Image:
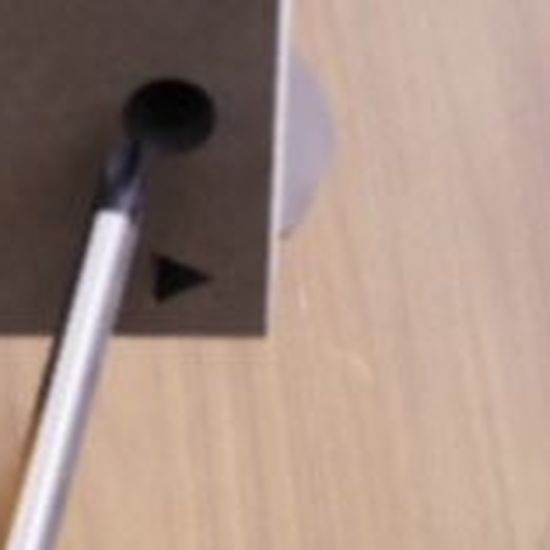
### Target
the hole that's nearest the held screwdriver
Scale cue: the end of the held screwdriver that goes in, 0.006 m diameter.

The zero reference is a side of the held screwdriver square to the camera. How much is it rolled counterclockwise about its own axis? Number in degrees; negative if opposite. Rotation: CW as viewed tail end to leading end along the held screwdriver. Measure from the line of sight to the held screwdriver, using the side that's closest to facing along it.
15
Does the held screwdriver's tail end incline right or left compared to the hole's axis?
left
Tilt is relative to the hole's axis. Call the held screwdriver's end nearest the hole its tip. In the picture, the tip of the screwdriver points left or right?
right
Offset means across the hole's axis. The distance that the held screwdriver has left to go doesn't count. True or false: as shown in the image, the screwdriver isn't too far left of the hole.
False
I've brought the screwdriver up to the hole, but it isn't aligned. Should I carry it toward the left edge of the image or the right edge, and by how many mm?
The right edge, 3.5 mm
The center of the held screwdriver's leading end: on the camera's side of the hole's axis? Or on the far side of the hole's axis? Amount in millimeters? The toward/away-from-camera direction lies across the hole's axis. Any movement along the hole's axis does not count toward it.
far side, 2.2 mm
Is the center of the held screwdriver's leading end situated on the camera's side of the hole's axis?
no
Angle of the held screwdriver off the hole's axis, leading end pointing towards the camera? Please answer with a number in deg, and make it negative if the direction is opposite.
5
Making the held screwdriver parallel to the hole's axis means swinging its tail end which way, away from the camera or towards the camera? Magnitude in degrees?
towards, 5°
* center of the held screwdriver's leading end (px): (133, 144)
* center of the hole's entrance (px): (168, 118)
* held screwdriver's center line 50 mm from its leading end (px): (41, 482)
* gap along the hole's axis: 2.6 mm
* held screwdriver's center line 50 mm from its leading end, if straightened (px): (78, 464)
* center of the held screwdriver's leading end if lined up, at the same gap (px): (166, 132)
